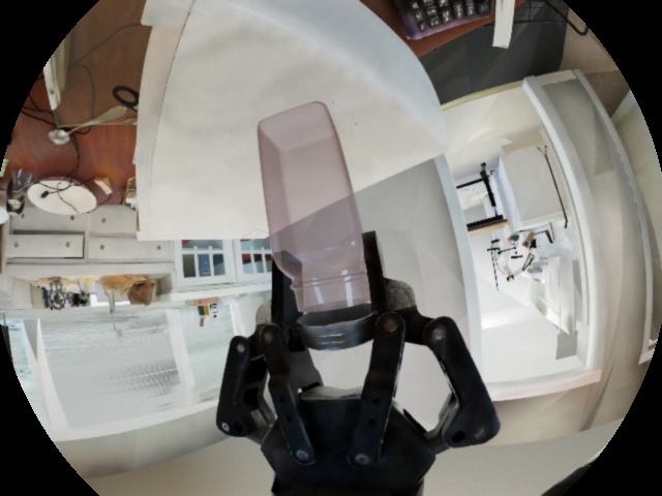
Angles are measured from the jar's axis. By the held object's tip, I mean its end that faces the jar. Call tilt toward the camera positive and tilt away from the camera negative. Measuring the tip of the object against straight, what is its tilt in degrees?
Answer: +4.9°
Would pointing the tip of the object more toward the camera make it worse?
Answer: Yes
